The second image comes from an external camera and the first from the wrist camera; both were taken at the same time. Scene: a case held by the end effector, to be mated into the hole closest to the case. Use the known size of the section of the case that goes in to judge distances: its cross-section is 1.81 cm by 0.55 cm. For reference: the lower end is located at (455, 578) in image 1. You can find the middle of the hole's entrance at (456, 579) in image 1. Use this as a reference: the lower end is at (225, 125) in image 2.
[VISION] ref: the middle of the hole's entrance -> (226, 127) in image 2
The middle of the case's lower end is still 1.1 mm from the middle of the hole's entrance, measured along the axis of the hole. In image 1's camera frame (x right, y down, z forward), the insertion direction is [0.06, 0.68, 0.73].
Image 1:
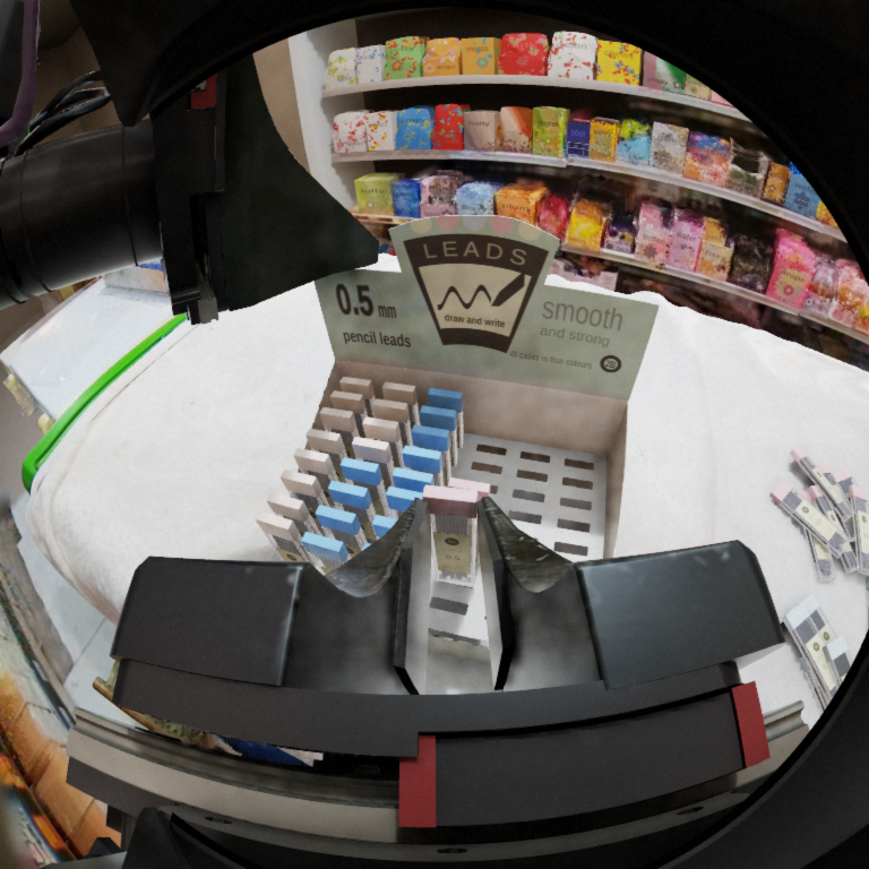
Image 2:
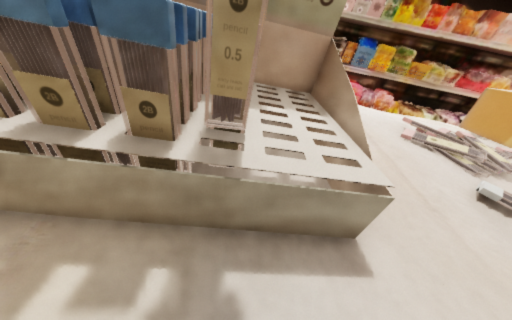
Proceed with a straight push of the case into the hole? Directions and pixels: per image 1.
No. Turn the case 5.5° clockwise, as seen from its tail end. Then push it straight in.
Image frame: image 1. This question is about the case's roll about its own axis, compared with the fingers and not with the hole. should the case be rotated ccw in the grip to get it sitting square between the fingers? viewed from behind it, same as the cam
yes
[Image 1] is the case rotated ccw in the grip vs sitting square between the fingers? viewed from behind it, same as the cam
no
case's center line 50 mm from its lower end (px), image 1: (452, 528)
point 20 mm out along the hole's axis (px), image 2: (230, 82)
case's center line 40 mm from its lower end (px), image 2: (236, 14)
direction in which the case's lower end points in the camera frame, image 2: [-0.20, 0.77, 0.61]
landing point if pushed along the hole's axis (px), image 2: (225, 128)
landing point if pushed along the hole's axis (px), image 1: (455, 579)
